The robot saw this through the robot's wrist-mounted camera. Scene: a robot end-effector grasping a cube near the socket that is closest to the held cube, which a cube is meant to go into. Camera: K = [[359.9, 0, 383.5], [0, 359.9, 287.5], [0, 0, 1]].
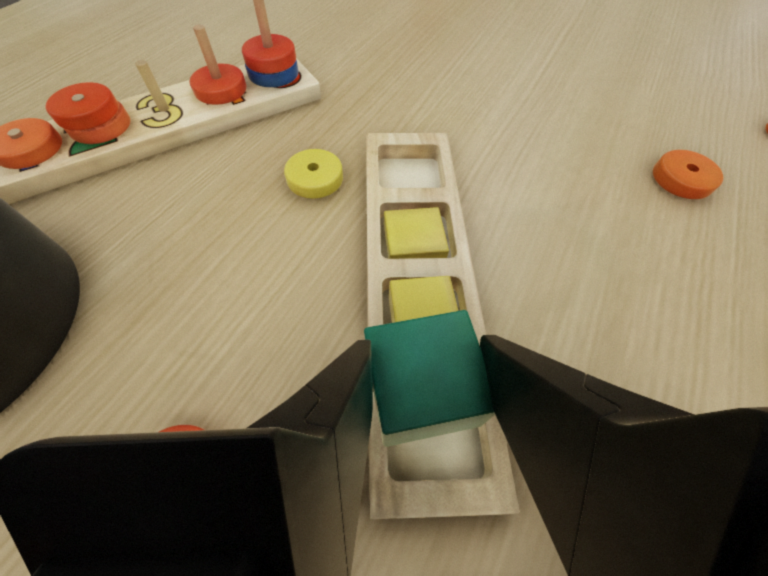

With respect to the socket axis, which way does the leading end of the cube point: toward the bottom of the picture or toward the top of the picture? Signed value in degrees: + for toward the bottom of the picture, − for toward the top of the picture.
0
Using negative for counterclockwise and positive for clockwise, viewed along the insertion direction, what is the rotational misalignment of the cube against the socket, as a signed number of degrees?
-9°
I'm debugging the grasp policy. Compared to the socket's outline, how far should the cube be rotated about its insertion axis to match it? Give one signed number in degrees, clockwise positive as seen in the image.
9°
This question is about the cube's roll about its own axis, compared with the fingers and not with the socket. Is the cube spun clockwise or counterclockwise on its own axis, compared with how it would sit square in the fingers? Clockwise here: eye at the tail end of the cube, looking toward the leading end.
counterclockwise
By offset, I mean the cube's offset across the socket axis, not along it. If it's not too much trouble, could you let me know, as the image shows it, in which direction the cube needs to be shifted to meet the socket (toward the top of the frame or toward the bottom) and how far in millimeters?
Toward the bottom of the frame, 7.1 mm
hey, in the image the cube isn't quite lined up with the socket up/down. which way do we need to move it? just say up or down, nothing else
down
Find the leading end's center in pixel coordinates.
(421, 389)
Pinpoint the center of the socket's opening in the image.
(436, 424)
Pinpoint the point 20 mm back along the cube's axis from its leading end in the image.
(427, 370)
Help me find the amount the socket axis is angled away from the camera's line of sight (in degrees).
13 deg
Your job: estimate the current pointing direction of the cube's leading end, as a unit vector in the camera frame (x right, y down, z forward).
[0.00, 0.52, 0.86]
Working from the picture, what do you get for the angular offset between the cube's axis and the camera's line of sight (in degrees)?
16 deg
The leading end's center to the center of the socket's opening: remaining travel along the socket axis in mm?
Can't tell exactly from nearly end-on: probably 11 to 27 mm. A look from the side would settle it.
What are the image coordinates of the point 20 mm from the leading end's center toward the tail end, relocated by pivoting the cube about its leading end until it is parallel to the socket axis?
(428, 371)
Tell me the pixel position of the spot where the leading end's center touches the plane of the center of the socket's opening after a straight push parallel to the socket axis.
(415, 406)
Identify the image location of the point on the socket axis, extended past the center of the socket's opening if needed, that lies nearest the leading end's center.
(446, 410)
